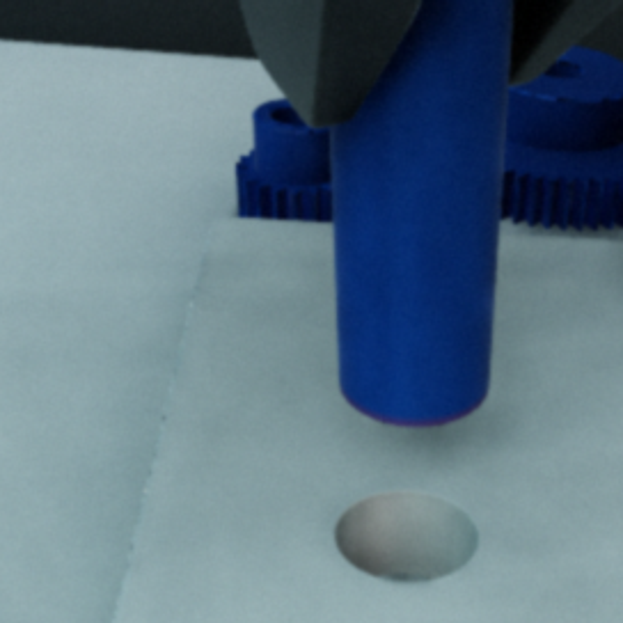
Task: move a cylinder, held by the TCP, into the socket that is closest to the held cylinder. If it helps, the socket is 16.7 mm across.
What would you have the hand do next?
Swing the cylinder's rear end 3° away from the camera, pivoting on its bottom. Then push it straight in.
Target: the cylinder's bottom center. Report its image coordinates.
[414, 384]
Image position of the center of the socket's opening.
[407, 533]
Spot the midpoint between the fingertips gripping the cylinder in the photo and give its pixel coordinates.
[387, 84]
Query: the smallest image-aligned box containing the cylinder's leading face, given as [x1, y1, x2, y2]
[338, 342, 489, 430]
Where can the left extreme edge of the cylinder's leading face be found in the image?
[339, 381]
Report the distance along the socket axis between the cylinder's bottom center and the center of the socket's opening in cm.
2.12 cm
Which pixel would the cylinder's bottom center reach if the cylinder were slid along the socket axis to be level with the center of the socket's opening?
[407, 535]
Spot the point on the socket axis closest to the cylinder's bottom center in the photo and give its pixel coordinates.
[414, 382]
